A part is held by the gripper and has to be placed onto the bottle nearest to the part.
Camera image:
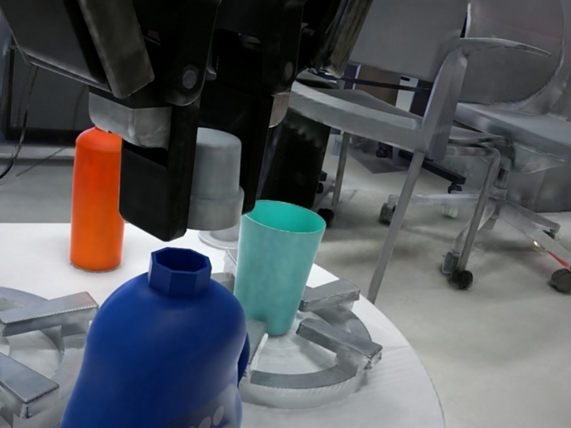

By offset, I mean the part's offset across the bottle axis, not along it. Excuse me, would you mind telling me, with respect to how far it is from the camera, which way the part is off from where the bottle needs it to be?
Too near the camera
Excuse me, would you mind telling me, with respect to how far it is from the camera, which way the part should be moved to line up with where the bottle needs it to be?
Farther from the camera
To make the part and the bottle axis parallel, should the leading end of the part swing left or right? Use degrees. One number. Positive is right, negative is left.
-2
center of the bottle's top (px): (181, 259)
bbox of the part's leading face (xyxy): [154, 199, 240, 231]
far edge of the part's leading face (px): (199, 200)
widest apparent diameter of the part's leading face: 87 px
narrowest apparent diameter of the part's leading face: 31 px
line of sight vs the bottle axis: 65 deg
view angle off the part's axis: 69 deg
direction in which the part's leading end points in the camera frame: [-0.17, 0.93, 0.34]
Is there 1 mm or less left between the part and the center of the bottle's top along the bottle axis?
no
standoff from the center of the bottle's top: 19 mm
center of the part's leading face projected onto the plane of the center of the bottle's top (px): (188, 273)
